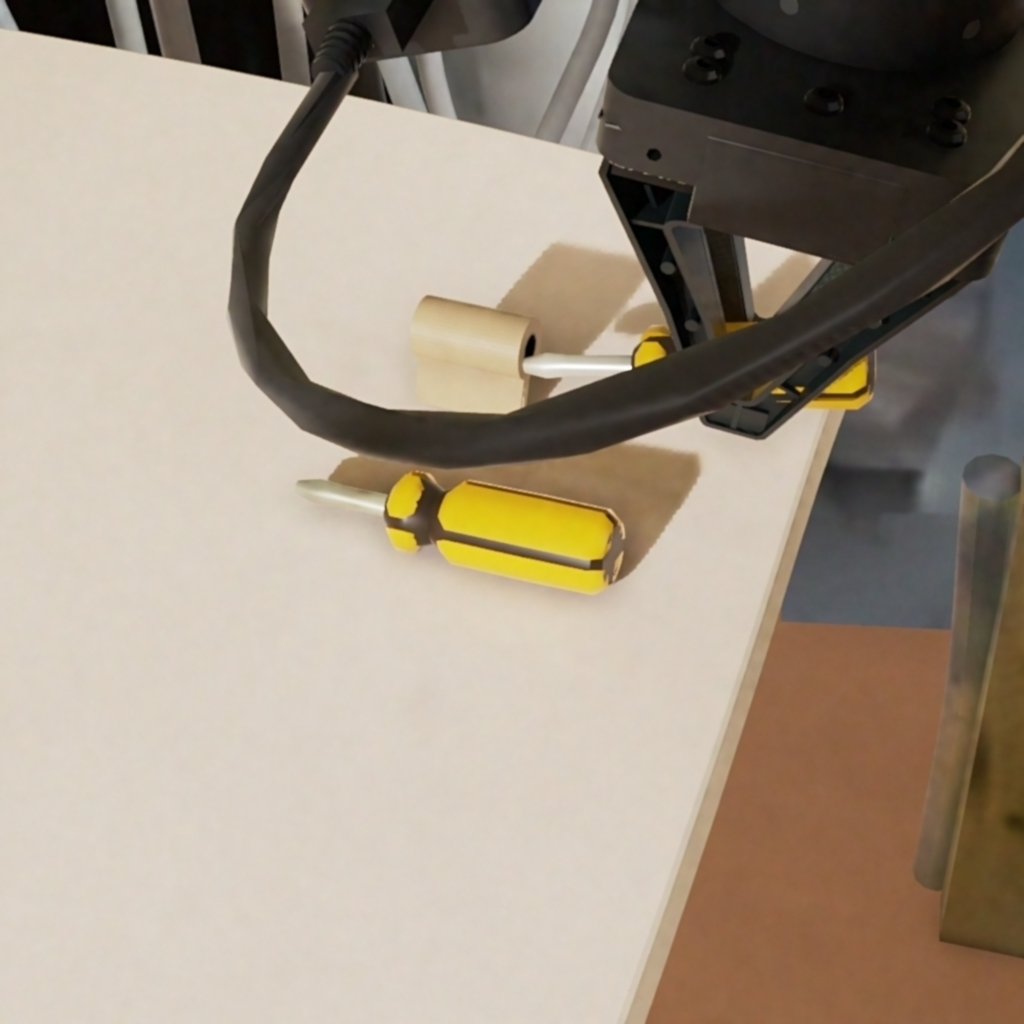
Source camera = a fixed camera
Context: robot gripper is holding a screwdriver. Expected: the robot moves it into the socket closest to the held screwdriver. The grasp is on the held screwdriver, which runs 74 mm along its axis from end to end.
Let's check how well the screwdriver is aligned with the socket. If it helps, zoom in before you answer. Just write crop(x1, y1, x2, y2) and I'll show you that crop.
crop(450, 270, 640, 460)
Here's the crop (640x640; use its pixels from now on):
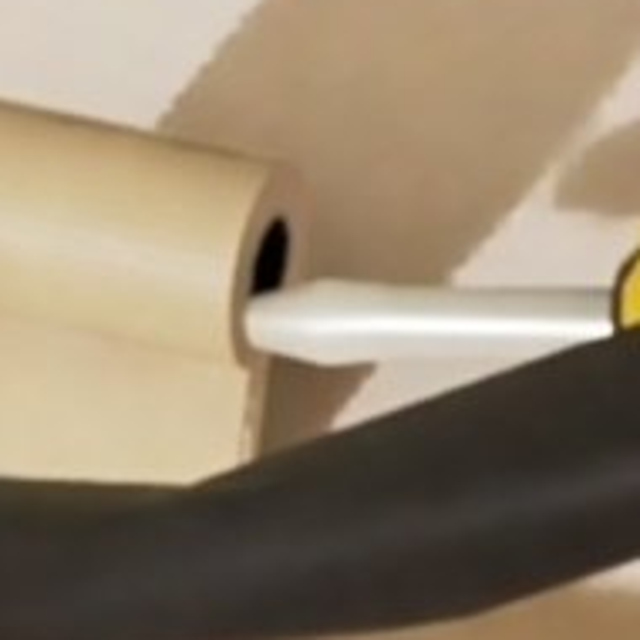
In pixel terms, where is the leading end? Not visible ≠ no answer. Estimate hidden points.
(255, 321)
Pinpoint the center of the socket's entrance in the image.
(269, 266)
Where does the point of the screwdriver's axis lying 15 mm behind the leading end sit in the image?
(479, 320)
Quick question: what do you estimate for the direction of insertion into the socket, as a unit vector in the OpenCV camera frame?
[-0.92, -0.23, 0.31]
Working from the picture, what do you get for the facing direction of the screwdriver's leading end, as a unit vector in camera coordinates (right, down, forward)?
[-0.94, -0.03, 0.35]
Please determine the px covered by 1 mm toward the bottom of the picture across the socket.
15.6
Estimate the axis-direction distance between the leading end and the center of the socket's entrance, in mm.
1 mm
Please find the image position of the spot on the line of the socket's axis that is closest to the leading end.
(287, 270)
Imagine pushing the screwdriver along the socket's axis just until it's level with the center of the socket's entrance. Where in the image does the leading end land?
(237, 317)
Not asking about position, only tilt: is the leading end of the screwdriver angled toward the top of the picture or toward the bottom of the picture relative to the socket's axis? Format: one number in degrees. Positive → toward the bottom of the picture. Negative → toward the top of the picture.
12
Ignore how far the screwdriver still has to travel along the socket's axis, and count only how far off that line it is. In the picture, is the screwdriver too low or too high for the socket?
It's too low in the picture.
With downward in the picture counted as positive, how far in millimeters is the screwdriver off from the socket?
+4 mm
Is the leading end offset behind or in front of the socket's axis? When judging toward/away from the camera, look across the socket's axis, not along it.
In front
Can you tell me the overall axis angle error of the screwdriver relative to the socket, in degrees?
12°
